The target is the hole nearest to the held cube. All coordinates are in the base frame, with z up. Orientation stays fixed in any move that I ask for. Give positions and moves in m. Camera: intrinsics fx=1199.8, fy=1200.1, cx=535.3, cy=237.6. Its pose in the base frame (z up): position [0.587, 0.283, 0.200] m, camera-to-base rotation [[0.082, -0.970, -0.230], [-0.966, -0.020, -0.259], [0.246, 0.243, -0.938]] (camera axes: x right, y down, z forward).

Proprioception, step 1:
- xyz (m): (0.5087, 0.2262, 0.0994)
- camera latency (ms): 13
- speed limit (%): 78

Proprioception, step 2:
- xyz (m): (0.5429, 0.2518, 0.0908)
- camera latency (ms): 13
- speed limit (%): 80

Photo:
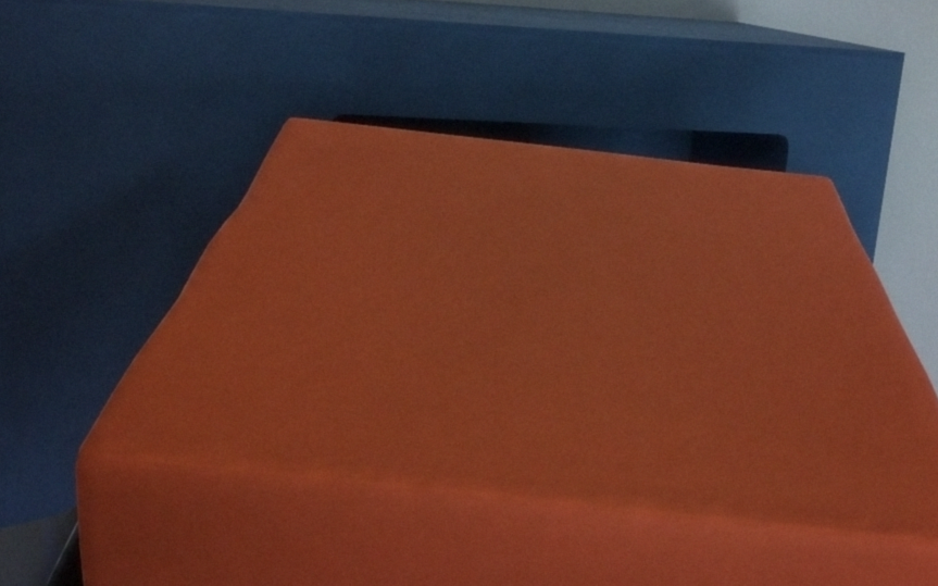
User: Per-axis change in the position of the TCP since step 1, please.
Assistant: (0.0342, 0.0256, -0.0086)
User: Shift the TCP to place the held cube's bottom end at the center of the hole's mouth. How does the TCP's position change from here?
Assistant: (-0.0024, -0.0065, -0.0140)
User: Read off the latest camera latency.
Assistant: 13 ms
